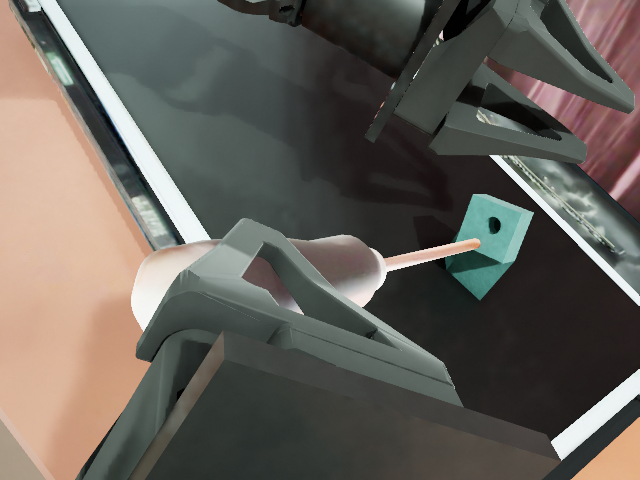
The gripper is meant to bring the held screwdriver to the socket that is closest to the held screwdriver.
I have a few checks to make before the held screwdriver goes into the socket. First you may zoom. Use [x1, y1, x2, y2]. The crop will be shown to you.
[440, 200, 540, 300]
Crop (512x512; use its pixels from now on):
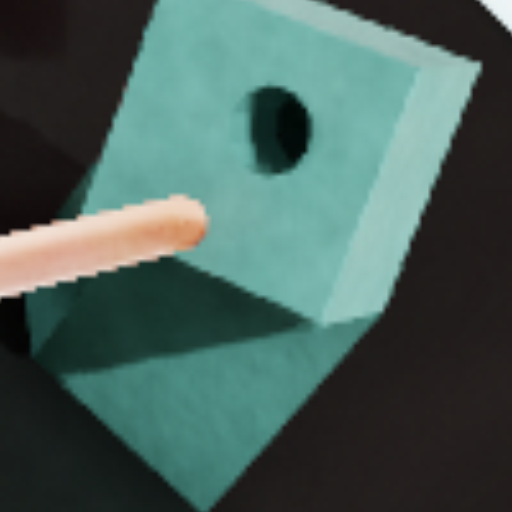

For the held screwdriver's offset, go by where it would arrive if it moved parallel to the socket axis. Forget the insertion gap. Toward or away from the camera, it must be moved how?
Toward the camera

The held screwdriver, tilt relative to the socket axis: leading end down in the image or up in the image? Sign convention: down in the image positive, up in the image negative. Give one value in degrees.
0

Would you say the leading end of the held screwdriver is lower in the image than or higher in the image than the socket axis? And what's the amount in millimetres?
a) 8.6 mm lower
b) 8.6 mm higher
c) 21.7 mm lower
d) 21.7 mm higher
a

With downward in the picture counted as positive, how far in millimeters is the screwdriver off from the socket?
+8.6 mm

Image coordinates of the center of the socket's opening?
x=269, y=131

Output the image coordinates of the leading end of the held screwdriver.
x=181, y=223

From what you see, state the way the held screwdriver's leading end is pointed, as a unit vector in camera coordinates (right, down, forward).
[0.61, -0.06, 0.79]

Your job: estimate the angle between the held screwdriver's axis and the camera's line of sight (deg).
24 deg

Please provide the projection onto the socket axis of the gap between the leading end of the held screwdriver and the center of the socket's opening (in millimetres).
4.9 mm

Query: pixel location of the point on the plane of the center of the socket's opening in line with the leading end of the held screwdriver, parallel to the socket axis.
x=200, y=220
